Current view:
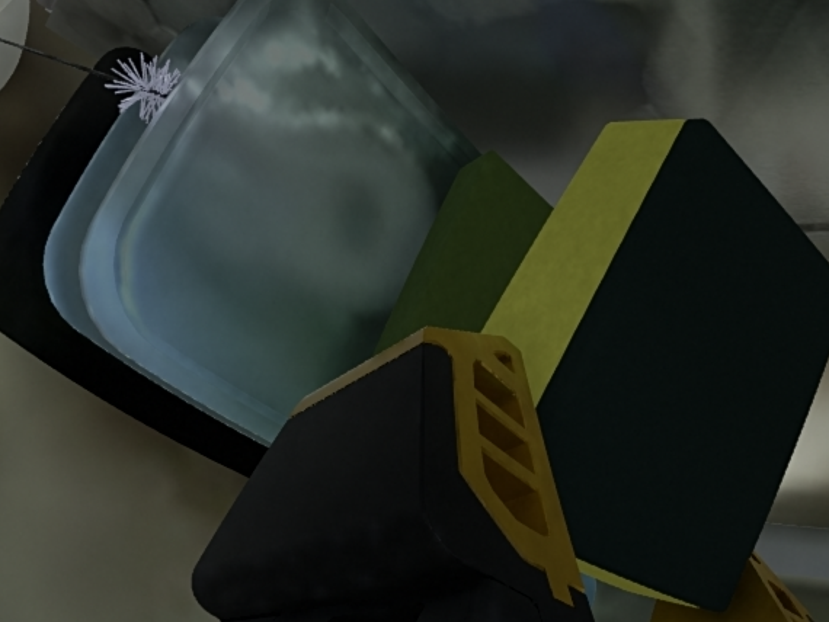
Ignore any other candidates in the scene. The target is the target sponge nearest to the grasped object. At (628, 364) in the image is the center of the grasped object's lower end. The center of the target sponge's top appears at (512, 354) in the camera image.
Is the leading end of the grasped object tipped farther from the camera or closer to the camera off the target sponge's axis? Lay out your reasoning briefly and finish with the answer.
Leading end at (628, 364)
20 mm back along its center line: (690, 367)
If it were straight, that would be at (702, 368)
The difference has a component of 9.5 px closer to the camera
At about 1.97 px/mm, that's 9.5 / 1.97 = 4.8 mm
Its back end leans asin(4.8 / 20) = 14° that way, so its leading end points farther from the camera
=> farther

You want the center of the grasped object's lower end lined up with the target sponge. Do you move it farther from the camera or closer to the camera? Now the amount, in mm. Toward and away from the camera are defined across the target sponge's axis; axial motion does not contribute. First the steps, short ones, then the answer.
Leading end at (628, 364), target sponge at (512, 354)
Gap along the axis ≈ 48.6 mm
Pushed straight on, it lands at (486, 353)
Its miss has a component of 25.5 px closer to the camera
Scale that way ≈ 2.32 px/mm
Offset = 25.5 / 2.32 = 11.0 mm
=> farther, 11.0 mm

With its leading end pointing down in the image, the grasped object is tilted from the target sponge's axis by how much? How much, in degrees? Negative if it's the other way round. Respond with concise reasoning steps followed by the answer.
Leading end at (628, 364)
20 mm back along its center line: (690, 367)
If it were straight, that would be at (702, 368)
The difference has a component of 0.4 px up in the image
At about 4.36 px/mm, that's 0.4 / 4.36 = 0.1 mm
Its back end leans asin(0.1 / 20) = 0° that way
=> 0
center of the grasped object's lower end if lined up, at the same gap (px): (651, 364)
